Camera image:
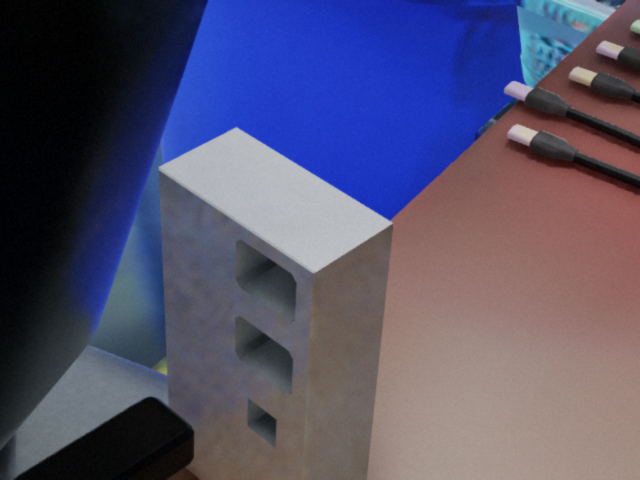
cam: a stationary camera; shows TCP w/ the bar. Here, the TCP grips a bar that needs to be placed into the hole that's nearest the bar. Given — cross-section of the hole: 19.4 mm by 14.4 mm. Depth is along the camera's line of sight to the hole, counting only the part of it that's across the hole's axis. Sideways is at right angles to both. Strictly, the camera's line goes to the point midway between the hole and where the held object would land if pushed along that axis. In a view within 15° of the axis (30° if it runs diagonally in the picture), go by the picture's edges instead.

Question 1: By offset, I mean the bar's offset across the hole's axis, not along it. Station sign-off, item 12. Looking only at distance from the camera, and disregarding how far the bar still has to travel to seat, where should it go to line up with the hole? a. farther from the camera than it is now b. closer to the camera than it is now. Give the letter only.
b
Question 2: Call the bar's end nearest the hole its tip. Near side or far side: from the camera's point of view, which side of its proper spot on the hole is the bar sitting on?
Far side
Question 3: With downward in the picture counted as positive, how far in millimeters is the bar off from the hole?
+2.1 mm
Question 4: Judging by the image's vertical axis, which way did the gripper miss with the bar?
Down
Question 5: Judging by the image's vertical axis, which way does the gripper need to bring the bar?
Up
